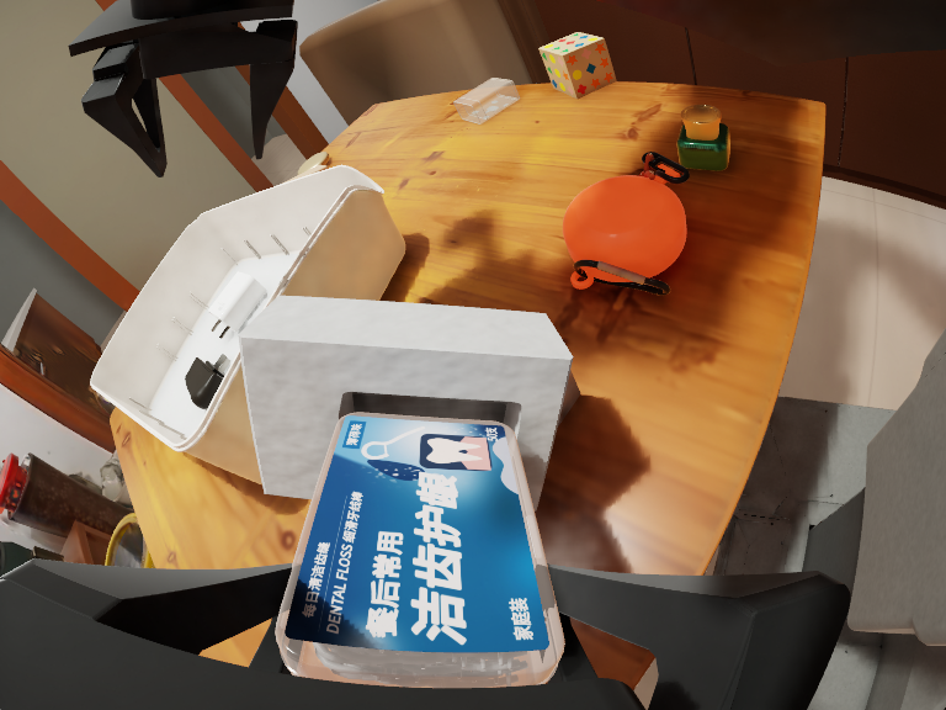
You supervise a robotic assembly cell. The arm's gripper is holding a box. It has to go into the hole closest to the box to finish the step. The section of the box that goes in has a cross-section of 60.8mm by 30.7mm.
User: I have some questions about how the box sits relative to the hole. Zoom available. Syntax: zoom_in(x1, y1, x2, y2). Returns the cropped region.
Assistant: zoom_in(180, 270, 620, 710)
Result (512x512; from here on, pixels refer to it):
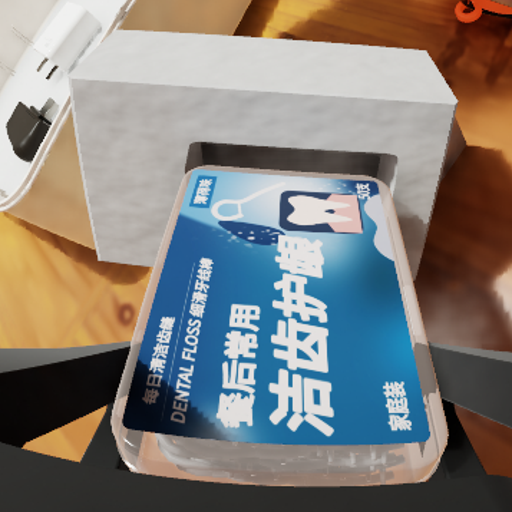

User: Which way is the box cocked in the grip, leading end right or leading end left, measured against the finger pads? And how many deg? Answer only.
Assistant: 0 deg

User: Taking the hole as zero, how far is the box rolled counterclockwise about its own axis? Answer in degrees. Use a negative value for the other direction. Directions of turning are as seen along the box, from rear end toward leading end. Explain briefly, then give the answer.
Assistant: Across its leading end, its midline runs from (200, 202) to (367, 212)
Matched to the hole, that would run from (200, 203) to (367, 212)
So it's rolled about 0°
Answer: 0

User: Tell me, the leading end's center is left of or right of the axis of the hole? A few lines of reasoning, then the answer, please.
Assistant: Leading end at (283, 208), hole at (289, 195)
Gap along the axis ≈ 1.6 mm
Pushed straight in, it lands at (284, 205)
Its miss has a component of 4.9 px left
Scale that way ≈ 3.29 px/mm
Offset = 4.9 / 3.29 = 1.5 mm
Answer: Left

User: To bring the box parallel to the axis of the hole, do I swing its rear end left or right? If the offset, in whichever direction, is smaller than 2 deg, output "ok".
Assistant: ok

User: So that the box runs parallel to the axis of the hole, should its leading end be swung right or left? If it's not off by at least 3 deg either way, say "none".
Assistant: none

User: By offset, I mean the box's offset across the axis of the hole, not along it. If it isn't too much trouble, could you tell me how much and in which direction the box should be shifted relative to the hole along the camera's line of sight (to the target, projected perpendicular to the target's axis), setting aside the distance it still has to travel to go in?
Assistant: 4.0 mm toward the camera

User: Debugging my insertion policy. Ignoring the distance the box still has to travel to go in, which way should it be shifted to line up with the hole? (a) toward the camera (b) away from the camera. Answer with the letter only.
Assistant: a

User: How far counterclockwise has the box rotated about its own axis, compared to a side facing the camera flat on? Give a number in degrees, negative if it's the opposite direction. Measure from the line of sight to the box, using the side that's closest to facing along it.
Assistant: -1

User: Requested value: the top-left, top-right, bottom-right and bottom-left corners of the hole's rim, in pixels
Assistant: (184, 140), (400, 154), (384, 240), (189, 230)

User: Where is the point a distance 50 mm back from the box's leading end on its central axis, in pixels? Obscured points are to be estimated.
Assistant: (281, 338)

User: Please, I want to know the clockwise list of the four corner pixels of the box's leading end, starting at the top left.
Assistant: (198, 161), (374, 172), (361, 248), (202, 240)

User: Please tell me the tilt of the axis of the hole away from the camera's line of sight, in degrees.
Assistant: 35 deg

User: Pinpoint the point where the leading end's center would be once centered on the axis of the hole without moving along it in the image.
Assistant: (289, 198)

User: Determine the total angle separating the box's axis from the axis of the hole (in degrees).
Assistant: 1 deg
